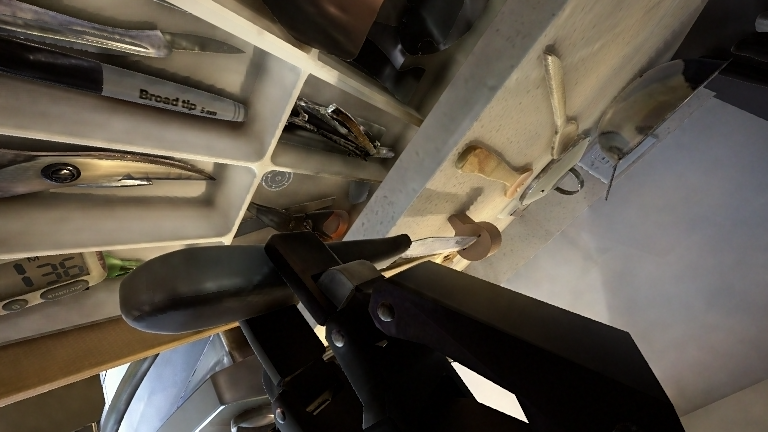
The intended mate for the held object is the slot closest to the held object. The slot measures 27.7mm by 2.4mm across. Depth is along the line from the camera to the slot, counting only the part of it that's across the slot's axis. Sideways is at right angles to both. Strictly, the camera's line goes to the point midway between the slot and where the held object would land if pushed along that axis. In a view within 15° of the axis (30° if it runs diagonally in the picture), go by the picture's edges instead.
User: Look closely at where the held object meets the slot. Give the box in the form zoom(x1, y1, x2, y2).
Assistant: zoom(400, 200, 500, 300)
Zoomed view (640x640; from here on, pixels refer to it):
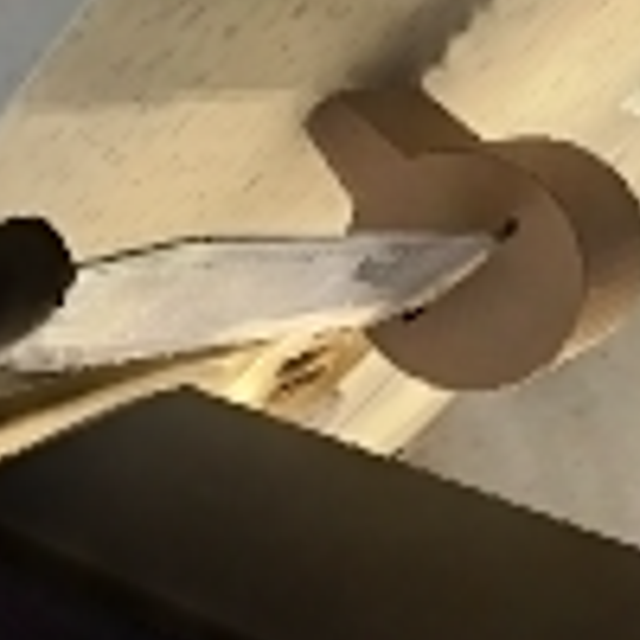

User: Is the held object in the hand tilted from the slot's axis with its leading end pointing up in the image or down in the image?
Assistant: Down

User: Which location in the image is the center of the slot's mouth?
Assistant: (458, 271)

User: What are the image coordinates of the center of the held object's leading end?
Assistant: (450, 274)

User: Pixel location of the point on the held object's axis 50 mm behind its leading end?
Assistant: (337, 295)

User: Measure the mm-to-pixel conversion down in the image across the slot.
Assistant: 5.7

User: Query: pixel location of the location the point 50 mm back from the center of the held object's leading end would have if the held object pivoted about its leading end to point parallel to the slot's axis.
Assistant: (342, 311)

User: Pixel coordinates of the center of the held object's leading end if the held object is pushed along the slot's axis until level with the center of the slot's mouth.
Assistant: (456, 272)

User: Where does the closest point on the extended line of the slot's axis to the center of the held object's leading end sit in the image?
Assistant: (452, 273)
